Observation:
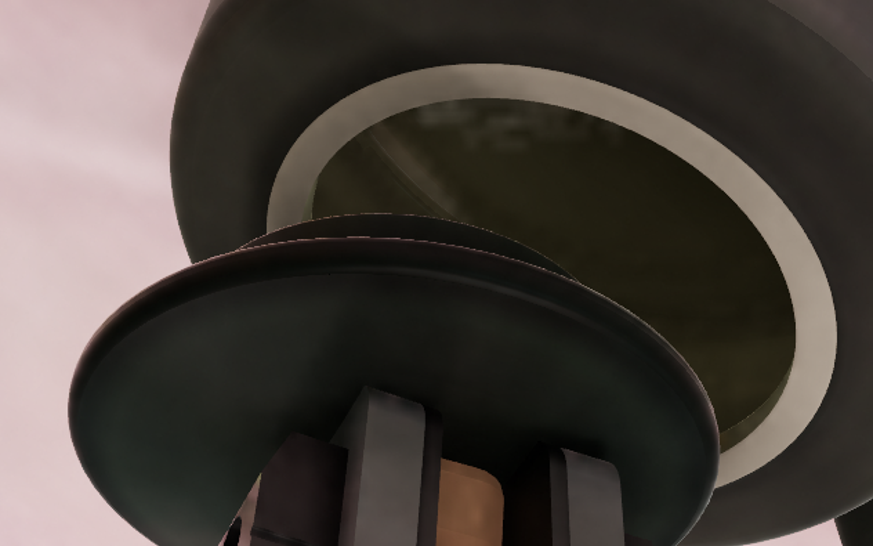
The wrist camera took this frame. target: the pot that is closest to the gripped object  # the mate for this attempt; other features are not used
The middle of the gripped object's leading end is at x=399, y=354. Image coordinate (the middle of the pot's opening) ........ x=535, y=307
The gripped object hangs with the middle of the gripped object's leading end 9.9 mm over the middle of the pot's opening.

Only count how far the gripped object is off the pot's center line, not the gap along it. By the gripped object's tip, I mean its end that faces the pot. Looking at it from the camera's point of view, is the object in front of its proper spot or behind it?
behind

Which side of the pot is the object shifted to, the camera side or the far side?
The far side, 3 mm.

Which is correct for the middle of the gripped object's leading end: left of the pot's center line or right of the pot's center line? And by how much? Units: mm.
left, 10 mm

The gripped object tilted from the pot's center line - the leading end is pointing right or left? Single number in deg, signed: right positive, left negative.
-16

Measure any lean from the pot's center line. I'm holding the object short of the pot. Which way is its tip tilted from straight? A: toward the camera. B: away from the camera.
A

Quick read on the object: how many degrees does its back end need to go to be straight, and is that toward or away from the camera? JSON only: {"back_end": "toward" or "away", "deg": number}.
{"back_end": "toward", "deg": 3}
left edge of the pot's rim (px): x=302, y=206
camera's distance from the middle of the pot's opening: 16.5 cm
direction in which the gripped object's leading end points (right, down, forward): [0.09, -0.79, 0.61]
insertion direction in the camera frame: [0.34, -0.67, 0.66]
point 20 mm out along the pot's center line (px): x=476, y=453
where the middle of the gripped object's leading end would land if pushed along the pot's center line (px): x=430, y=287
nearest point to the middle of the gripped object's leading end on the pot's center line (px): x=507, y=377
